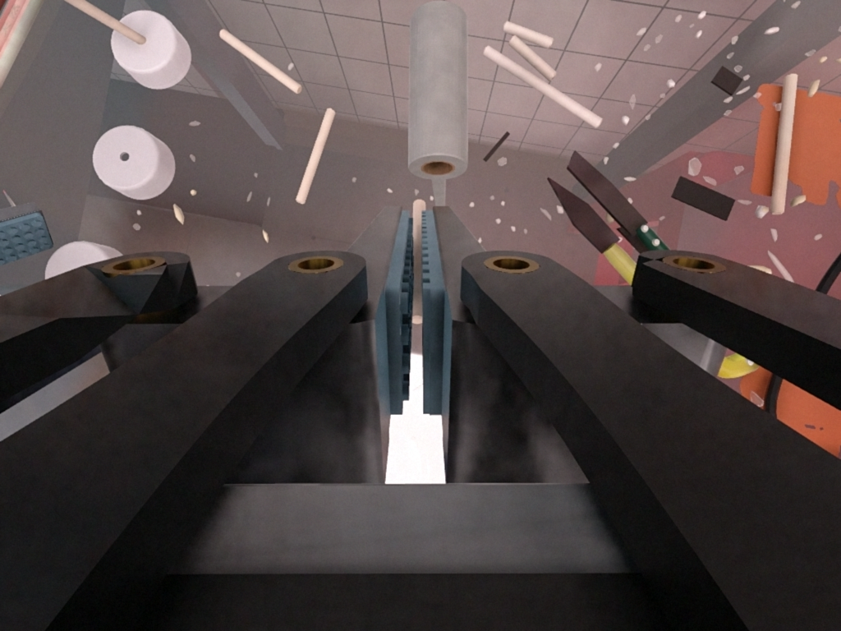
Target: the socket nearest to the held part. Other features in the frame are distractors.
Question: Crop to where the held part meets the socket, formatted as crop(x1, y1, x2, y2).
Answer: crop(340, 130, 500, 290)
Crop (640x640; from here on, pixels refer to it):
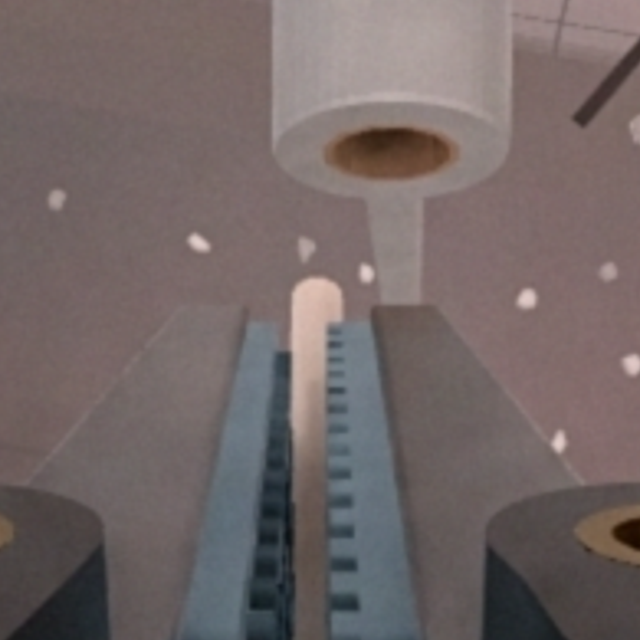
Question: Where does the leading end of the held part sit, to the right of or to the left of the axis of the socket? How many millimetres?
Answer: left, 6.1 mm
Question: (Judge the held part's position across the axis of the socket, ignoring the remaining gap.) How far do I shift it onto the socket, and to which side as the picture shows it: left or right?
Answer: 6.1 mm to the right
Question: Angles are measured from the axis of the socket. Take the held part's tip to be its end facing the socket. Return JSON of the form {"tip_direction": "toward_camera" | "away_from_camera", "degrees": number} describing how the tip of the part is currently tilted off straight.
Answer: {"tip_direction": "away_from_camera", "degrees": 28}
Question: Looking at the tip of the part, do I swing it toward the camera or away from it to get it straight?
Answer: Toward
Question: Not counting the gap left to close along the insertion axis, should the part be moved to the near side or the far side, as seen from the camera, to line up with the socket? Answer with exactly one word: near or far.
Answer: near
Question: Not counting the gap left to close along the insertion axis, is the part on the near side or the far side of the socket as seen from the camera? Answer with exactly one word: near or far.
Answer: far
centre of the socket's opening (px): [390, 154]
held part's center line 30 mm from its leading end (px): [312, 578]
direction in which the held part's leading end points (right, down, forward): [0.01, -0.86, 0.51]
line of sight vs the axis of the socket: 67°
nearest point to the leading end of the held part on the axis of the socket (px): [390, 284]
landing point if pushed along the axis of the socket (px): [318, 163]
